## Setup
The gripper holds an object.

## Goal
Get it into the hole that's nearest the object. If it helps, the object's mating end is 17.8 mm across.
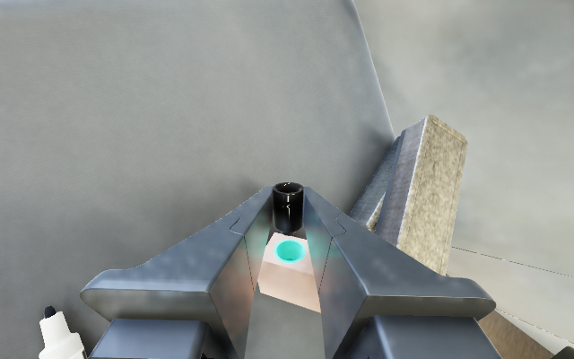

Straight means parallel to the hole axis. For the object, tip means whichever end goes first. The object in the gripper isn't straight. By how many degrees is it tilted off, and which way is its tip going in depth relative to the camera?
4°, tip toward the camera

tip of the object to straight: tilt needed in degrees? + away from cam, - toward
+4°

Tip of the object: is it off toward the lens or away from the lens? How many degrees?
Toward the lens, 4°

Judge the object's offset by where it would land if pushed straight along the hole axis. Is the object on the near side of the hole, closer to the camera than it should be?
Yes

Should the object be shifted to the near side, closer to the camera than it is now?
No

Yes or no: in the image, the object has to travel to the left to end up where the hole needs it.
No

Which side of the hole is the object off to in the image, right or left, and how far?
Left, 1.1 mm
